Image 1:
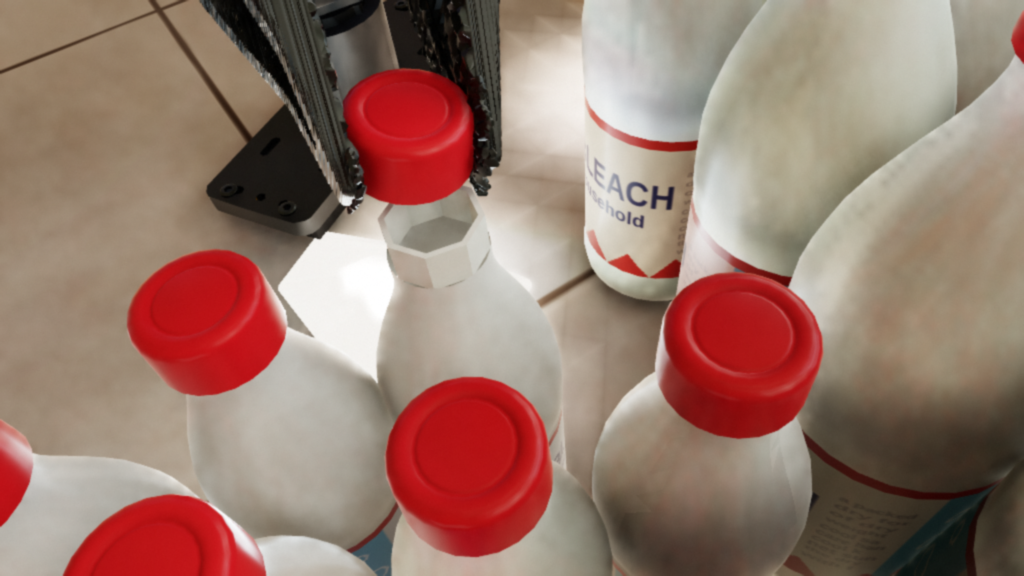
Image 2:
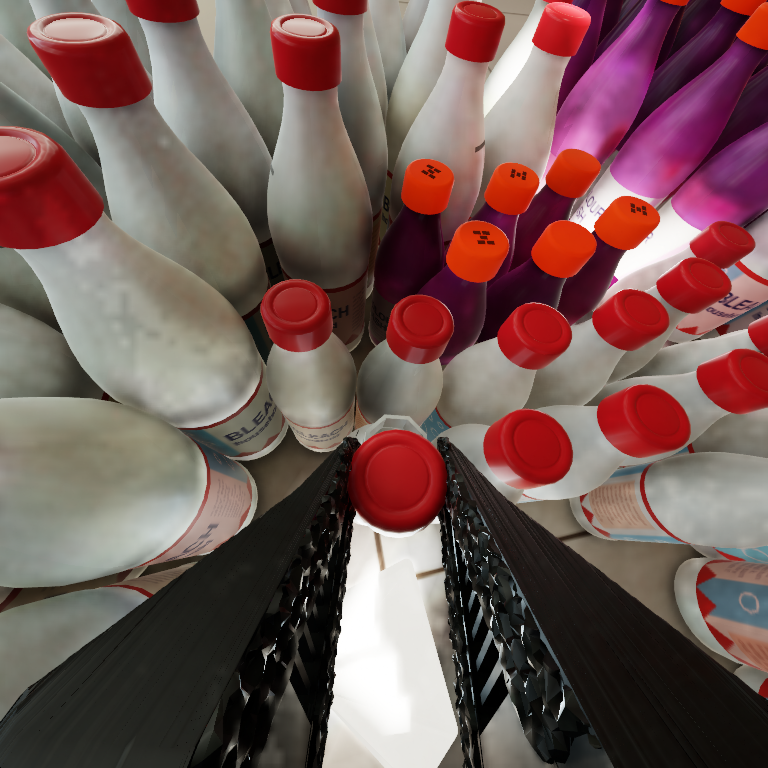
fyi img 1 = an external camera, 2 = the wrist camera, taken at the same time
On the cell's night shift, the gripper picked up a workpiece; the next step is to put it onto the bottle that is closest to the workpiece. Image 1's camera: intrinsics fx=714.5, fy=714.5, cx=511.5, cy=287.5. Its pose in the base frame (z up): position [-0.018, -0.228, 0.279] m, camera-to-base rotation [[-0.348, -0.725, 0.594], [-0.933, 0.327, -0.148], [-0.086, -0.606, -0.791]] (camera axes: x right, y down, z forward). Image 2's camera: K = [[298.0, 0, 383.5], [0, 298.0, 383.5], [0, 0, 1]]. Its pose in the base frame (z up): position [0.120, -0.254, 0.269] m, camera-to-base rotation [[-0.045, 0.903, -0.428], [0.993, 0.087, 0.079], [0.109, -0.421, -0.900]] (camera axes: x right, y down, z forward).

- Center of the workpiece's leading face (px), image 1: (409, 157)
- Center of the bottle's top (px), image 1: (430, 216)
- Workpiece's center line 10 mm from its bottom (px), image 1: (407, 123)
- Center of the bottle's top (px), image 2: (396, 445)
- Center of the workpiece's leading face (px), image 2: (397, 486)
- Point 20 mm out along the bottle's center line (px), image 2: (406, 429)
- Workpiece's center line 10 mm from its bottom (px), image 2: (397, 479)
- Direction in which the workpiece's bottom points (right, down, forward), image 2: [0.03, 0.50, 0.86]
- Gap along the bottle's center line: 5.5 mm
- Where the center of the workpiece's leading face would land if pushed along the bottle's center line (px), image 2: (394, 488)
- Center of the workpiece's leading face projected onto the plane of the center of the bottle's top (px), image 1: (414, 175)
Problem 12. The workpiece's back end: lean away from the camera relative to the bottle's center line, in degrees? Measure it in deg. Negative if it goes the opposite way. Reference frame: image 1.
-4
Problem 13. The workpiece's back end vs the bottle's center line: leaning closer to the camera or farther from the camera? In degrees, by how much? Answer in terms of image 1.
Closer, 4°
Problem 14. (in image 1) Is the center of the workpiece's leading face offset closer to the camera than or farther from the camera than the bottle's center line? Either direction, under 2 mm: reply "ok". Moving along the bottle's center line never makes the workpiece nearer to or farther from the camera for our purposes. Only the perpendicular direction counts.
Farther
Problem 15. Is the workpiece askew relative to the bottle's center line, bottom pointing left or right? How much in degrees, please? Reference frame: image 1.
Left, 9°
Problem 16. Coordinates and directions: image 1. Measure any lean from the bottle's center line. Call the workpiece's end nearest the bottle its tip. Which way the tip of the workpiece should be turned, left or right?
It should be turned to the right.
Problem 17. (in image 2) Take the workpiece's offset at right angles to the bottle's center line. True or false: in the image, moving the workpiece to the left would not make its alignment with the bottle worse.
False
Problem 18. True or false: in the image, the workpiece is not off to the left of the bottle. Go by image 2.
False
